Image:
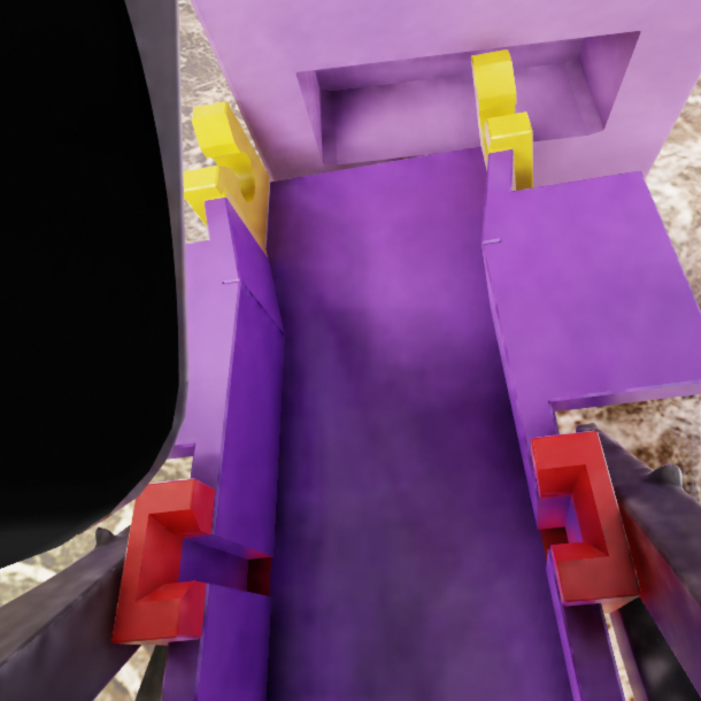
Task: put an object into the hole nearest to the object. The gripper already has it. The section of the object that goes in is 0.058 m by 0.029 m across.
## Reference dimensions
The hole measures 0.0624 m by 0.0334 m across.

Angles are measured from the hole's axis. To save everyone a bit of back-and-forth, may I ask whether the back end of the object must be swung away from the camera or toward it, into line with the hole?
Away

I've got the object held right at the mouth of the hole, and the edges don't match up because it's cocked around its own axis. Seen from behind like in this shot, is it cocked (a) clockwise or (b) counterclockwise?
b

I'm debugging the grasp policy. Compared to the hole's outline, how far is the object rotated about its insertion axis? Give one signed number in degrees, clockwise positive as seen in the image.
-6°

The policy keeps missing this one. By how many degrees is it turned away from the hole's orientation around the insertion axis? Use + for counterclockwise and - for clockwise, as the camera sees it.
6°

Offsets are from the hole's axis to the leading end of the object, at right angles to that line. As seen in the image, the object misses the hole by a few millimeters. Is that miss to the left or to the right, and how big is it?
To the left, 20.6 mm
